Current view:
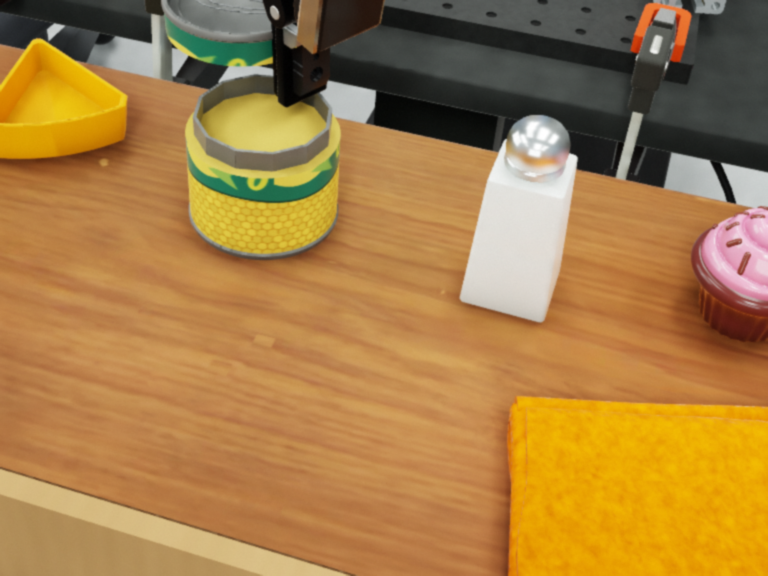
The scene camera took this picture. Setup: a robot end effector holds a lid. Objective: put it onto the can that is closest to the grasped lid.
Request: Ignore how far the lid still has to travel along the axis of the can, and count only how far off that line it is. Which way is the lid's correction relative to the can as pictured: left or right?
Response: Right
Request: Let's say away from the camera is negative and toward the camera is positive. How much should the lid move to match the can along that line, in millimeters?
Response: +34.4 mm
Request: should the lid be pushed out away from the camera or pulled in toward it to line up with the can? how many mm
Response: pulled in toward the camera, 34.4 mm
